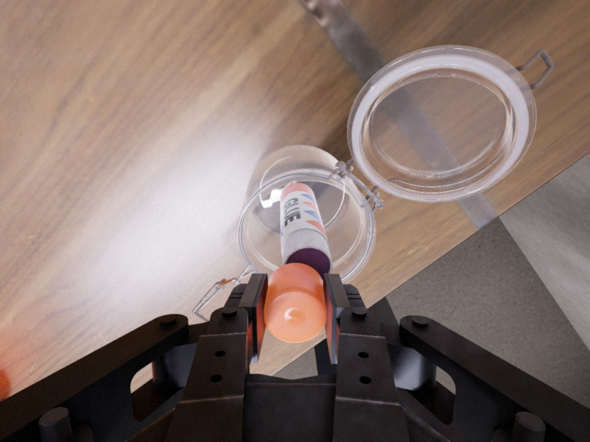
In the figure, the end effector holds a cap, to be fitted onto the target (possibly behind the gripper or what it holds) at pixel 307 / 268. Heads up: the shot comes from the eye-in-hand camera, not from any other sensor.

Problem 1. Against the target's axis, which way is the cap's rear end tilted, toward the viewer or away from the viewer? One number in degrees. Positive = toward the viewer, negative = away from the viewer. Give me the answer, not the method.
8
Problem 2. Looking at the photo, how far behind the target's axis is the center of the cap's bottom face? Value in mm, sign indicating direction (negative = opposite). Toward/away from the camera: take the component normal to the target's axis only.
6.0
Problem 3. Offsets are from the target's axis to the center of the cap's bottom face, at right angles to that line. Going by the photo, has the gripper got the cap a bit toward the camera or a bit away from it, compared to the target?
A bit away from the camera, 6.0 mm.
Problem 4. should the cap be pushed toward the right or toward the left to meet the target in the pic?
toward the right
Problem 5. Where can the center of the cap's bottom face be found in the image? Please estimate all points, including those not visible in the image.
(295, 288)
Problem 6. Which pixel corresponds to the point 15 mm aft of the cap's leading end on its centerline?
(295, 304)
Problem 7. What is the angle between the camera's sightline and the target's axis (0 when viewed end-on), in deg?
33°
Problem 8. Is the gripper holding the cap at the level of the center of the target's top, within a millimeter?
No
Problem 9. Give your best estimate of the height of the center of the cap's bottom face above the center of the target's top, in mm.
7.1 mm
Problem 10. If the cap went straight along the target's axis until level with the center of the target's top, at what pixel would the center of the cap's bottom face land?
(295, 279)
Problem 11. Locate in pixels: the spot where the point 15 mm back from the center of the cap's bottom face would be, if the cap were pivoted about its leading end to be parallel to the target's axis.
(297, 308)
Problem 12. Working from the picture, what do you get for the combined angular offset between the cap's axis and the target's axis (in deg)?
8°
